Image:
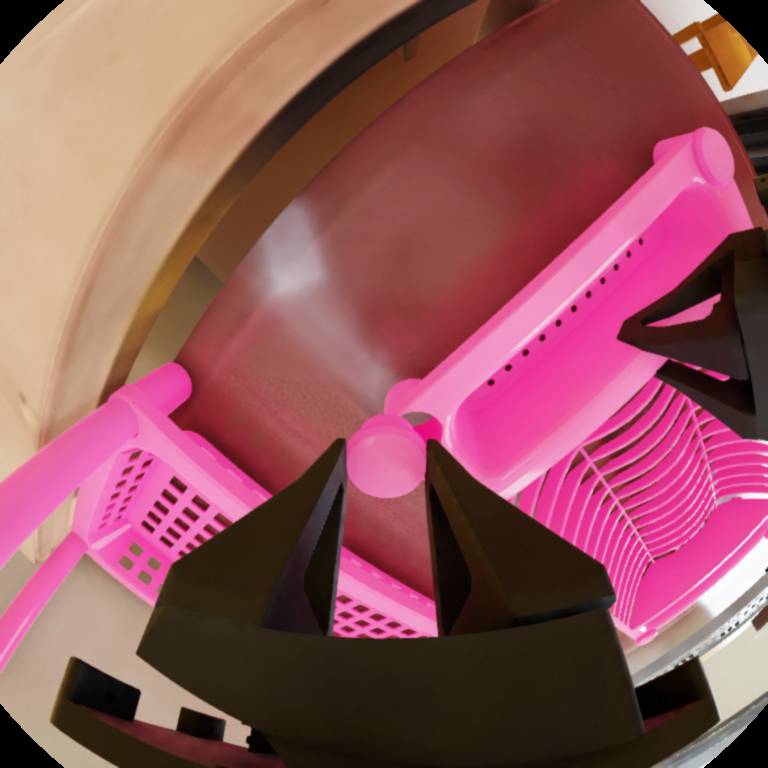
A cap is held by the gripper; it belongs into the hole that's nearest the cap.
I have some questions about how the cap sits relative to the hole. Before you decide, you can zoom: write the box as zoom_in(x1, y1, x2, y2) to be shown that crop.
zoom_in(290, 340, 470, 520)
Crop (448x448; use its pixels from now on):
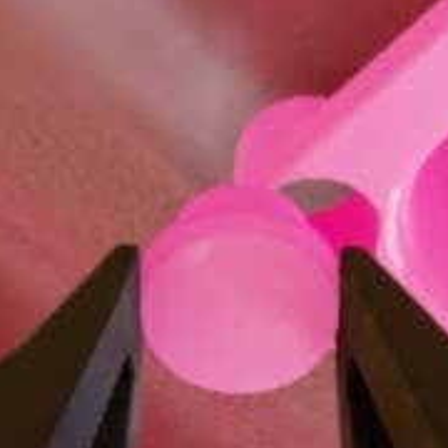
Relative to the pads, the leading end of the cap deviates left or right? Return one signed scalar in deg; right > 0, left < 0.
+1
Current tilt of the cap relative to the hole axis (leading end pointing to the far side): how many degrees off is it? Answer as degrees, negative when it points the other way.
+1
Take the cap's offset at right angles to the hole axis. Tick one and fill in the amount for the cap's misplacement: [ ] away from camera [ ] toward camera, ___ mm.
Toward camera, 4 mm
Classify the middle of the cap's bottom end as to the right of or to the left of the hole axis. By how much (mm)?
Left, 12 mm
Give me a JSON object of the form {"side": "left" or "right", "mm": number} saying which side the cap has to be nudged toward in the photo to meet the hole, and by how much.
{"side": "right", "mm": 12}
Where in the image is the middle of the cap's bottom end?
(241, 245)
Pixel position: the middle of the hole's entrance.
(314, 242)
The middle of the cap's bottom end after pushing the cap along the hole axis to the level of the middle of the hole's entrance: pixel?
(242, 224)
